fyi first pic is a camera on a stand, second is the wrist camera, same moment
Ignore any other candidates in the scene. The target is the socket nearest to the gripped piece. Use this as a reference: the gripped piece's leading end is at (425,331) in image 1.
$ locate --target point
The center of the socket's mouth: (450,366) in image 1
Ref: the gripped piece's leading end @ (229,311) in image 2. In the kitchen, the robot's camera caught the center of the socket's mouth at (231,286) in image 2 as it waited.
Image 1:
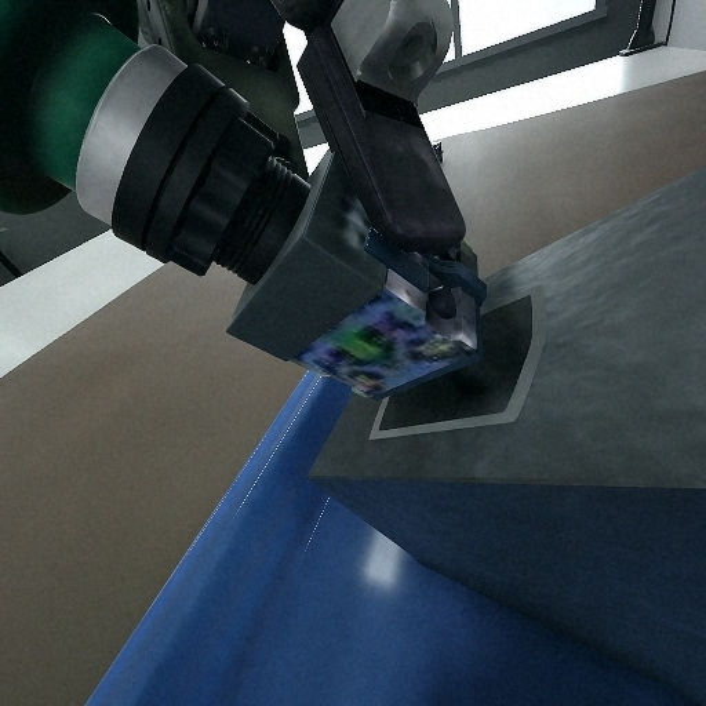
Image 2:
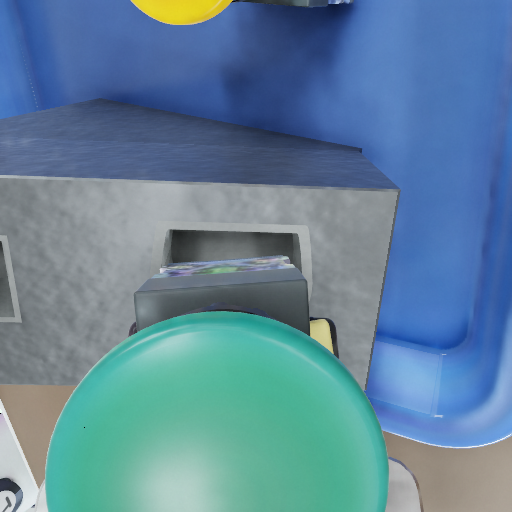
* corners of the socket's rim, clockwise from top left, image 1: (413,343), (541,289), (517,410), (372,432)
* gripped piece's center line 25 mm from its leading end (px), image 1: (339,275)
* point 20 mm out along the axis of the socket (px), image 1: (394,309)
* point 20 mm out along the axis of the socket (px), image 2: (230,324)
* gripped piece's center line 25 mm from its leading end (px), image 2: (228,340)
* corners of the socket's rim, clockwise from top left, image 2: (157,228), (307,233), (297,337), (161,334)
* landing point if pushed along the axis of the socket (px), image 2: (230,292)
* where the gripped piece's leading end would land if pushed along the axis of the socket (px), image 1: (453,360)
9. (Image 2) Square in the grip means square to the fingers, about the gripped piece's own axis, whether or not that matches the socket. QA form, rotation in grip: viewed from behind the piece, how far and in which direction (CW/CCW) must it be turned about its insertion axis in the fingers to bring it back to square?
4° CW
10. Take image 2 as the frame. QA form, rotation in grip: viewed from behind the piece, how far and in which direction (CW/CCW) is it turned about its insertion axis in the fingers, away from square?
4° CCW
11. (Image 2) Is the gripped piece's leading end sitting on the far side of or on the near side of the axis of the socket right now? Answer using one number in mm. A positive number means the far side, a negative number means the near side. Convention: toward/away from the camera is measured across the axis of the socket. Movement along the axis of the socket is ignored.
2
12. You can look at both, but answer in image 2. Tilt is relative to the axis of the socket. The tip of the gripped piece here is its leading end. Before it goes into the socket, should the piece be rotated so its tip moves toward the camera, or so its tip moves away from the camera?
It should be rotated so its tip moves toward the camera.
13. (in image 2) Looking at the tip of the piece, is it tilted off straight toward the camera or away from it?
Away
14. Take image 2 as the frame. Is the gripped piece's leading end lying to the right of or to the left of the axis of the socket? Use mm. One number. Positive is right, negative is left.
0
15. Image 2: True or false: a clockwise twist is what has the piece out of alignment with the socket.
False
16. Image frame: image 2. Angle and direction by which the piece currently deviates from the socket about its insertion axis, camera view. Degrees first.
6° counterclockwise
